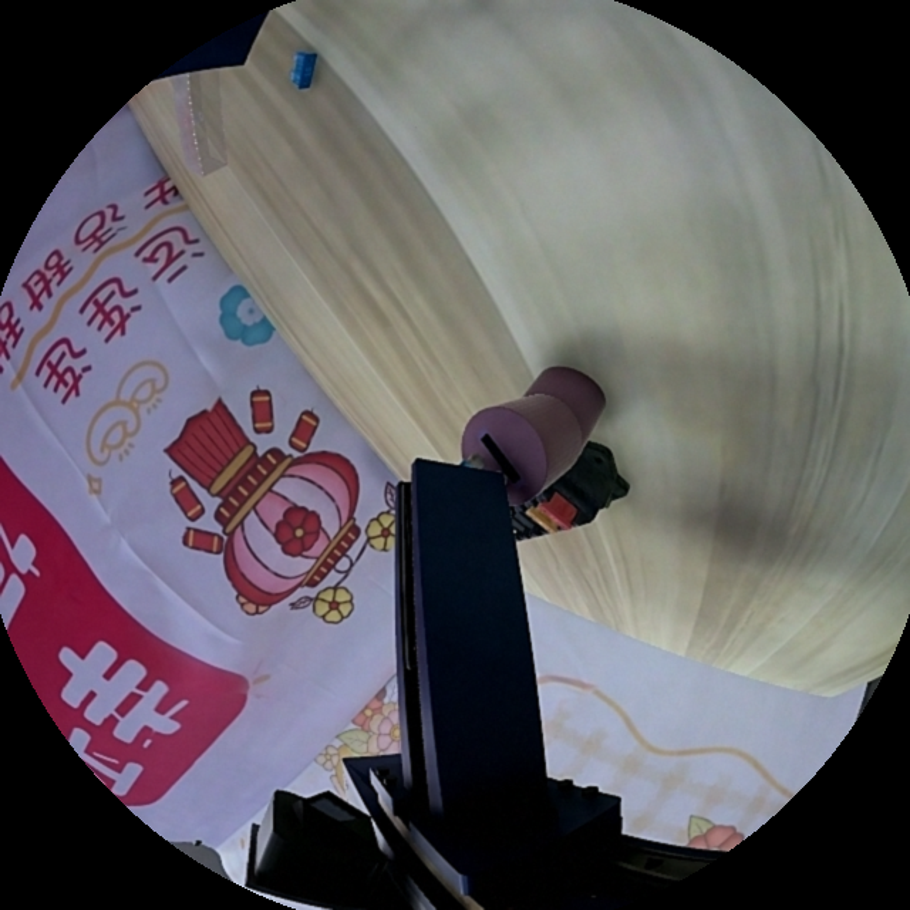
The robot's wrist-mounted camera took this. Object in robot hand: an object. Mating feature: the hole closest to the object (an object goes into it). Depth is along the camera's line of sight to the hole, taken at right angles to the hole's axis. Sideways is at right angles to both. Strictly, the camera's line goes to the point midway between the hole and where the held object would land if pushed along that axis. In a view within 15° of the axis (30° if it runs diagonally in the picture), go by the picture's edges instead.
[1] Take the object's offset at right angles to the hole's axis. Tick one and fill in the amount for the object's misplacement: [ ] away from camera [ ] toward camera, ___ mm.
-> Away from camera, 2.5 mm
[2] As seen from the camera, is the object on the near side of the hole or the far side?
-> far
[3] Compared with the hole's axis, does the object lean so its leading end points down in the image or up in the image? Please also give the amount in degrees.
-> Up, 22.1 deg
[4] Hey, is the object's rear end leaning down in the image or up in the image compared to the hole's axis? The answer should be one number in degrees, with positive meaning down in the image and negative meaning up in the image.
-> 22.1
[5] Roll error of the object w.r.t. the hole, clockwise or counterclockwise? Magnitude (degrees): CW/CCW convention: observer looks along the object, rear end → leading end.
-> Counterclockwise, 0.3 deg
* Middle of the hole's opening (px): [500, 458]
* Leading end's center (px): [491, 464]
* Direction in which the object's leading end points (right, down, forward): [0.46, -0.61, 0.65]
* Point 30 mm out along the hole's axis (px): [435, 491]
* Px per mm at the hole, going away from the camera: 2.4
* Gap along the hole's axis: 2.4 mm
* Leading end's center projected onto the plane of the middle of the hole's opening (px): [495, 462]
